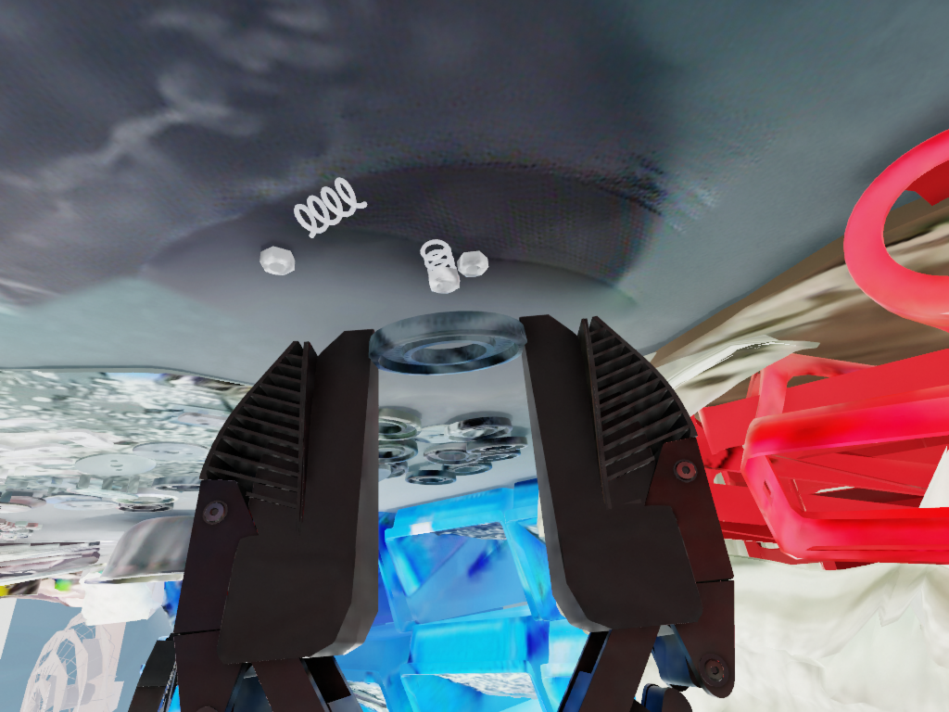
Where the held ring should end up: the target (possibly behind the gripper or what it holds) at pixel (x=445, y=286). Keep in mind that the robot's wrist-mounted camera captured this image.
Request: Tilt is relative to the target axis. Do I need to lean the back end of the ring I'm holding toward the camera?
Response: Yes.
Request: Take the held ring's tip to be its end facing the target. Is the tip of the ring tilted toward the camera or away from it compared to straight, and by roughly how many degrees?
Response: Toward the camera, 10°
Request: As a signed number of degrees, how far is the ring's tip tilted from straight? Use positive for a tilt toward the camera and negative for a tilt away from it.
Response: +10°
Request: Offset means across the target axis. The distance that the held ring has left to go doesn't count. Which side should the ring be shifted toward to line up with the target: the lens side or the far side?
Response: the lens side
